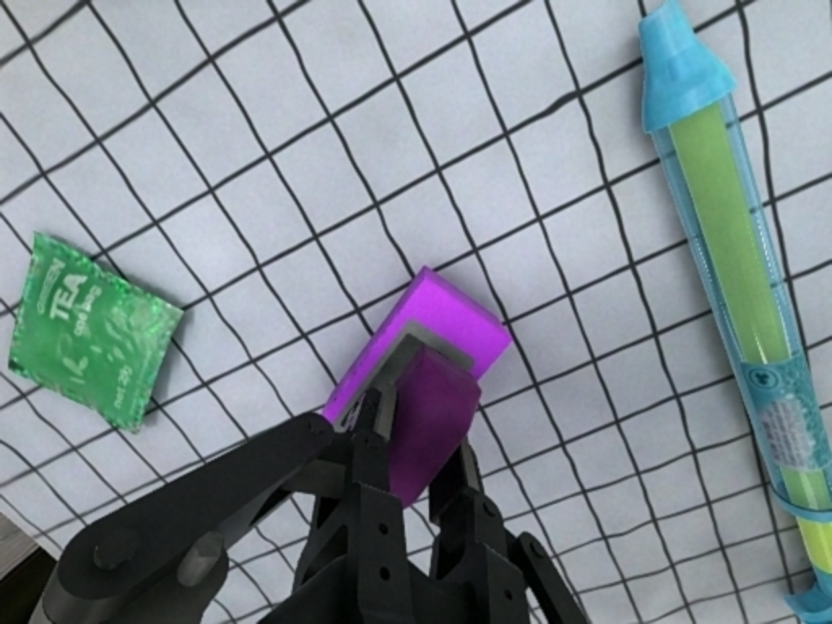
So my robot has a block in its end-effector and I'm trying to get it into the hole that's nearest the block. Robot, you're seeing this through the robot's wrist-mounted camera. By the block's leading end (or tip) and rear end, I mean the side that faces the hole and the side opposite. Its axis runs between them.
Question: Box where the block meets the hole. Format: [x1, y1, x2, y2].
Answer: [270, 260, 560, 550]
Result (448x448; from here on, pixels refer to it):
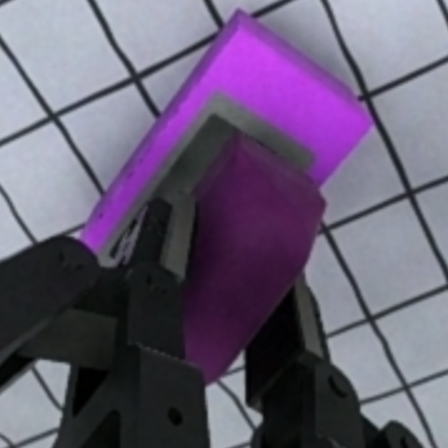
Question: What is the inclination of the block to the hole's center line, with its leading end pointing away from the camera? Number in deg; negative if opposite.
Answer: 6.2
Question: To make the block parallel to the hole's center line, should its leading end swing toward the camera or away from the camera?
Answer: toward
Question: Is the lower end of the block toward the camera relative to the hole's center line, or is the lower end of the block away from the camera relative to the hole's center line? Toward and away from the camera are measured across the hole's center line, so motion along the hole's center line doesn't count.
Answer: away
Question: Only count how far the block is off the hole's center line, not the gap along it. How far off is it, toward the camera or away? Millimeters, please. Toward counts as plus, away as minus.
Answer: -2 mm
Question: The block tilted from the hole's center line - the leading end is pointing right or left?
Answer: left
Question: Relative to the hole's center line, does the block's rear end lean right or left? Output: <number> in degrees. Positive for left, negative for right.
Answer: -3.8
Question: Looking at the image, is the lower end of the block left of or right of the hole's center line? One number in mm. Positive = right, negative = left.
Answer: 8
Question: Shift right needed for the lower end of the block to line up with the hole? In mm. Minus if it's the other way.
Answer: -8
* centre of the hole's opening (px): (198, 212)
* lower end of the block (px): (220, 231)
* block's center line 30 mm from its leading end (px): (225, 287)
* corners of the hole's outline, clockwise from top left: (213, 110), (296, 166), (184, 302), (105, 254)
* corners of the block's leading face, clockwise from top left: (235, 127), (316, 179), (206, 329), (126, 283)
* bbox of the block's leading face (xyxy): [126, 127, 316, 329]
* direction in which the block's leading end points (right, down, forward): [-0.06, -0.18, 0.98]
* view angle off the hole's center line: 31.3 deg
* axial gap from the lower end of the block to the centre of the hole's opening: 8 mm
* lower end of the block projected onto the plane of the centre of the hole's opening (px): (220, 218)
